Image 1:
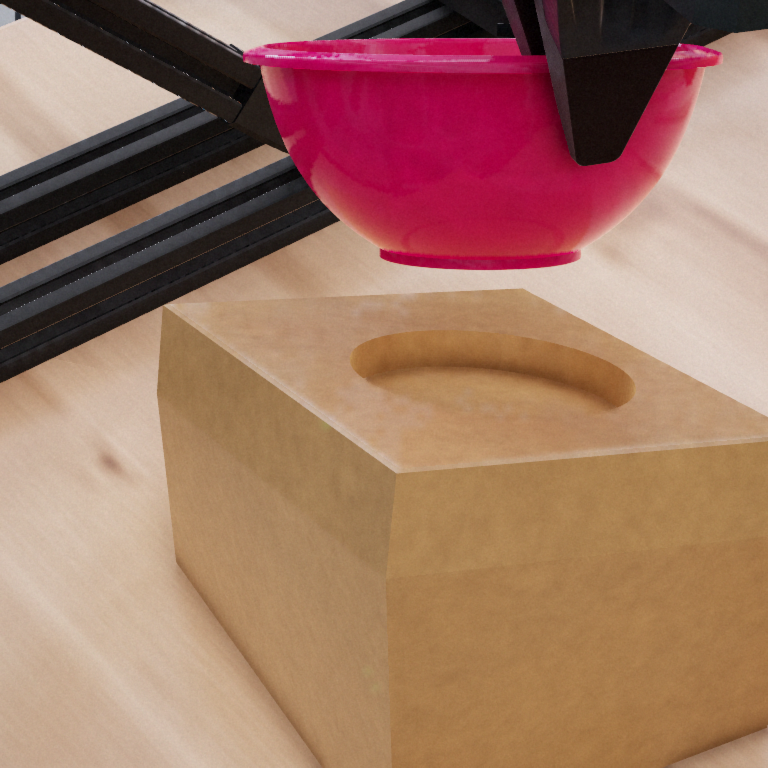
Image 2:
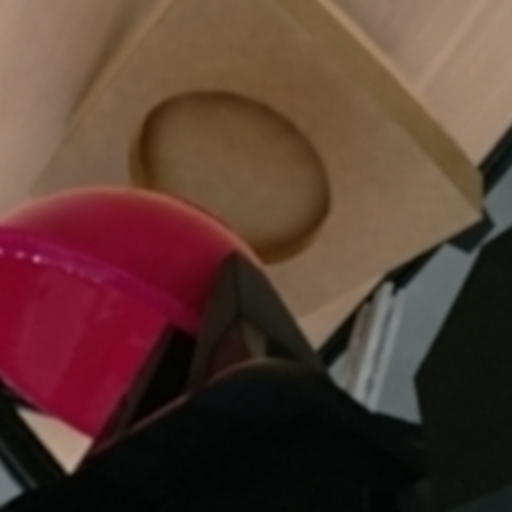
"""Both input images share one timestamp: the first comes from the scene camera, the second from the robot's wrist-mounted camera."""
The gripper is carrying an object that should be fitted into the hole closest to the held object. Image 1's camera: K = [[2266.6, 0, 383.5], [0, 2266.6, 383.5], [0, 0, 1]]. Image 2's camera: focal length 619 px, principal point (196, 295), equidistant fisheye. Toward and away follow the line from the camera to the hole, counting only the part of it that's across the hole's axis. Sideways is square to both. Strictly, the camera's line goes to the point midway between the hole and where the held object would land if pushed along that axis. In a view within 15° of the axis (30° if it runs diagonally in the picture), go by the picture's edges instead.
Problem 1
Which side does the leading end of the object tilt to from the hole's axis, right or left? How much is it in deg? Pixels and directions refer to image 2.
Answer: Right, 1°

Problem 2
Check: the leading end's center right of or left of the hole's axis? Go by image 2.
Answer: Left

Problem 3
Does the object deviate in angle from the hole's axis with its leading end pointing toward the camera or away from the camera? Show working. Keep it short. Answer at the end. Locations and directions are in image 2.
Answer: If it were straight, the object would be seen about 47° from end-on
It's seen about 56° from end-on
Its back end leans 56 - 47 = 9° away from the camera, so its leading end points toward the camera
So: Toward

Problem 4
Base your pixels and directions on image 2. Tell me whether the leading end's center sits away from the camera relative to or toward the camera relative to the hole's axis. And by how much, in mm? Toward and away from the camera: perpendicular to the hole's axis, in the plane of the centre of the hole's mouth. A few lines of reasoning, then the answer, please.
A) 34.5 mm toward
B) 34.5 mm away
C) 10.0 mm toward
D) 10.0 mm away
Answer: Image 2: leading end at (181, 253), hole at (225, 186)
Image 1: leading end at (480, 256), hole at (492, 371)
Let g be the gap along the axis, d the offset away from image 2's camera, and s the offset to the right in image 2
s ≈ -1.3 mm
In image 2 it looks 25.0 mm out along the axis: 0.64 g + 0.77 d = 25.0
In image 1 it looks 28.1 mm out along the axis: 0.96 g + 0.19 d - 0.21 s = 28.1
Solving: g = 27.0 mm, d = 10.0 mm
So: D
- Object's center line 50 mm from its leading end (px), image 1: (482, 54)
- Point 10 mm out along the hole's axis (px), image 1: (497, 333)
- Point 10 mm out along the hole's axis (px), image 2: (215, 203)
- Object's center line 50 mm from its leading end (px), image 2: (106, 382)
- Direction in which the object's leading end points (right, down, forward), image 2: [0.41, -0.75, 0.52]
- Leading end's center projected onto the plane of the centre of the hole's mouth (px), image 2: (210, 203)
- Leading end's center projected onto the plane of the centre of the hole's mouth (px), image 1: (468, 360)

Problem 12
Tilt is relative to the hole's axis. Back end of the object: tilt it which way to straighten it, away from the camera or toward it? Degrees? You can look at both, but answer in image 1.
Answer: Toward the camera, 6°

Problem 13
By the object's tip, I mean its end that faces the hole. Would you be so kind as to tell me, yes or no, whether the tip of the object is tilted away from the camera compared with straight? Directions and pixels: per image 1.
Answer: No
